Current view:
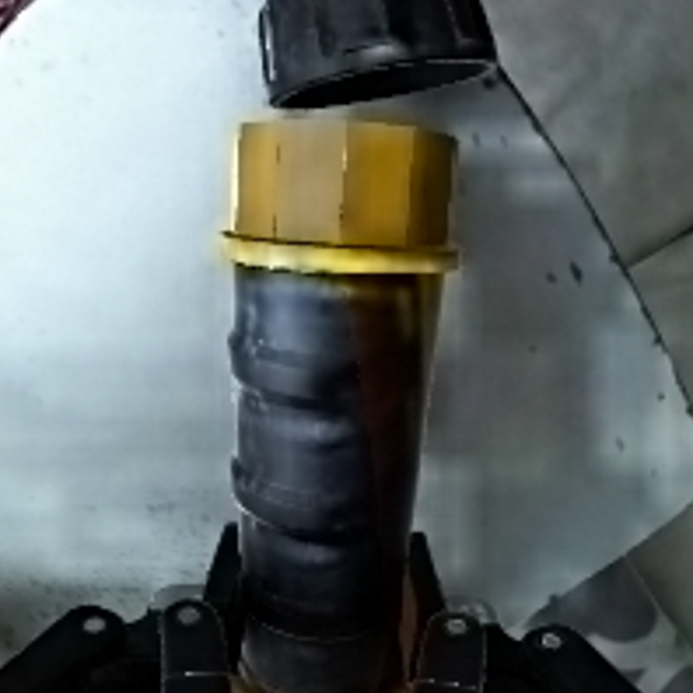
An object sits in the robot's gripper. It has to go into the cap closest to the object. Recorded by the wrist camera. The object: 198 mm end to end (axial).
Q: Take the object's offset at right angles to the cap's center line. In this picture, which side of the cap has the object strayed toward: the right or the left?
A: It has strayed toward the left.
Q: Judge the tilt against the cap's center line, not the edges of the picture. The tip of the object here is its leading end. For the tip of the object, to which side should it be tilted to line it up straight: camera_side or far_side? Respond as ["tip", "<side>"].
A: ["tip", "camera_side"]
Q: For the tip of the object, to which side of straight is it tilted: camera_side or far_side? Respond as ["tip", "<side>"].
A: ["tip", "far_side"]
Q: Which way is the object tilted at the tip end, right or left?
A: Right
